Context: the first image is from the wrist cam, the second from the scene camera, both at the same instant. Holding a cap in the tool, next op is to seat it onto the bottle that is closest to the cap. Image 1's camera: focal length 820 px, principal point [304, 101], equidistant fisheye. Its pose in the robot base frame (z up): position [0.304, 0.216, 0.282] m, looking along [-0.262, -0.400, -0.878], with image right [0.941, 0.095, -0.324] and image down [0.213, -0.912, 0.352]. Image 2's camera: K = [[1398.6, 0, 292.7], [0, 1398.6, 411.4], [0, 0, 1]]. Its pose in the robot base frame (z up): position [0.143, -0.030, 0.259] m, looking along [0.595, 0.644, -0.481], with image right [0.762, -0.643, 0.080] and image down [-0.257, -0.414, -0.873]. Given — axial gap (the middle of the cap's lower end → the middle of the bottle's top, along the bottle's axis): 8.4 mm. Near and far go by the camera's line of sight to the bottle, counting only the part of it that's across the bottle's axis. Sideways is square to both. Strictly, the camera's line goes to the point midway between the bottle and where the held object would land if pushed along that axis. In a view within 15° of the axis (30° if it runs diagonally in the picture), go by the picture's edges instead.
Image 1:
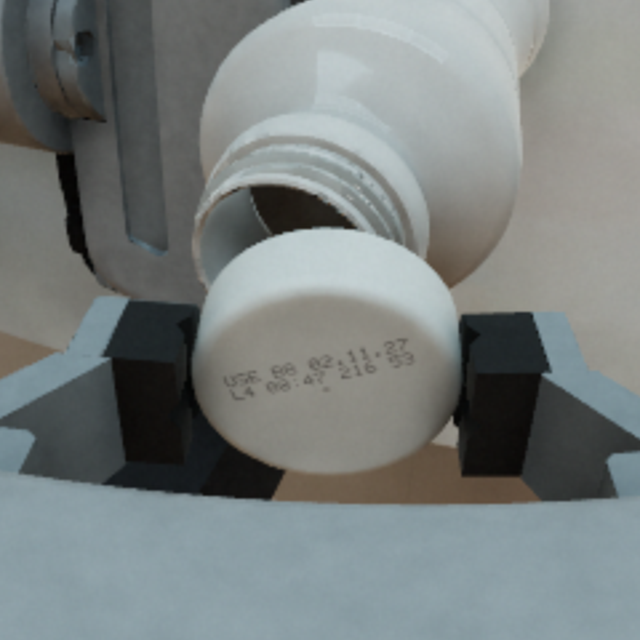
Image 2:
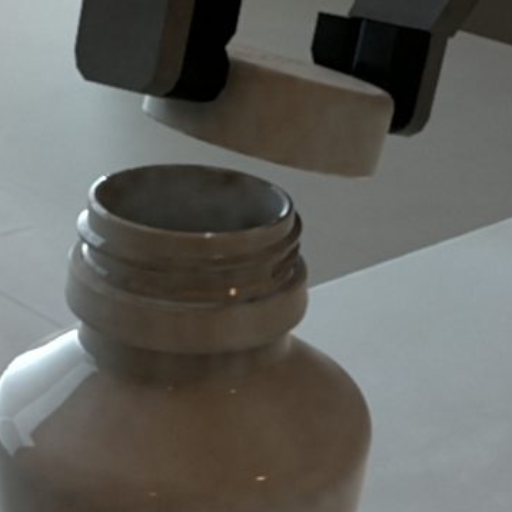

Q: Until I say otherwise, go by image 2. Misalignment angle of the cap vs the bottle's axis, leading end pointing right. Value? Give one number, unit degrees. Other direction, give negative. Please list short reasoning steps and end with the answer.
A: Leading end at [259, 142]
10 mm back along its center line: [276, 80]
If it were straight, that would be at [264, 80]
The difference has a component of 12.7 px right
At about 6.34 px/mm, that's 12.7 / 6.34 = 2.0 mm
Its back end leans asin(2.0 / 10) = 12° that way, so its leading end points left
Final answer: -12
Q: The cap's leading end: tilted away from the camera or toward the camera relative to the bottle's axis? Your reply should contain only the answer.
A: toward
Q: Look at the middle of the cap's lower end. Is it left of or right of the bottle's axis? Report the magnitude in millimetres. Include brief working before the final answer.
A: Leading end at [259, 142], bottle at [191, 196]
Gap along the axis ≈ 8.4 mm
Pushed straight on, it lands at [256, 192]
Its miss has a component of 63.9 px right
Scale that way ≈ 6.19 px/mm
Offset = 63.9 / 6.19 = 10.3 mm
Final answer: right, 10.3 mm
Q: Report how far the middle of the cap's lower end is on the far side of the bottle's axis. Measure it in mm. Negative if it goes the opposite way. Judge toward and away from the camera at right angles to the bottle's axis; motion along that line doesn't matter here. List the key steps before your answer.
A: Image 2: leading end at [259, 142], bottle at [191, 196]
Image 1: leading end at [329, 334], bottle at [283, 270]
Let g be the gap along the axis, d the offset away from image 2's camera, and s the offset to the right in image 2
s ≈ 10.3 mm
In image 2 it looks 9.3 mm out along the axis: 0.94 g + 0.35 d - 0.01 s = 9.3
In image 1 it looks 4.4 mm out along the axis: 0.63 g - 0.75 d + 0.23 s = 4.4
Solving: g = 8.4 mm, d = 4.3 mm
Final answer: +4.3
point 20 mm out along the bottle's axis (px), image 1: [234, 343]
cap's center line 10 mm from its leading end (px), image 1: [326, 378]
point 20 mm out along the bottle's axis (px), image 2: [197, 73]
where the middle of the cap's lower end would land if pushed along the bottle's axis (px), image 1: [345, 303]
